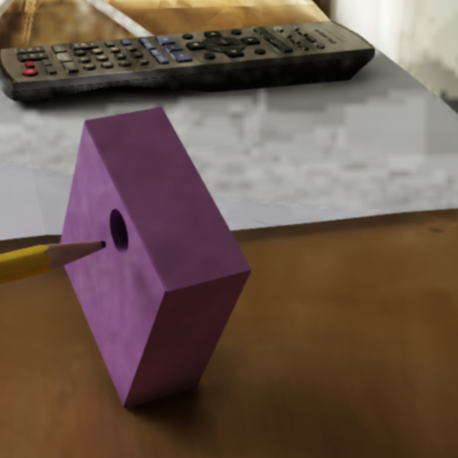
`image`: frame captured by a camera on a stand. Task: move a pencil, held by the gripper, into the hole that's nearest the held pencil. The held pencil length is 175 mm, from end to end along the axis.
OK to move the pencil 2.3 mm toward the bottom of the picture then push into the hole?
Not yet. That move goes the wrong way. Move the pencil 2.3 mm toward the top of the picture. Then guide it straight in.
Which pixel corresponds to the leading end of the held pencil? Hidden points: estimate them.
[106, 243]
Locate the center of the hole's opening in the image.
[118, 231]
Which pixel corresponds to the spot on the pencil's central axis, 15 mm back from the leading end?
[51, 257]
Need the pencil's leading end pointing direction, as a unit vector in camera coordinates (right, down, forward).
[0.91, -0.19, 0.37]
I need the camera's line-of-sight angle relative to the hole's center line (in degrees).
70°
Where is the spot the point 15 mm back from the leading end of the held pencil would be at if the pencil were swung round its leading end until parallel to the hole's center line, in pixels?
[51, 256]
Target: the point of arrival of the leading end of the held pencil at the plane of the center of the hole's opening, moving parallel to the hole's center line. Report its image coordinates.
[119, 240]
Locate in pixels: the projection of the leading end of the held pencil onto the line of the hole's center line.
[105, 234]
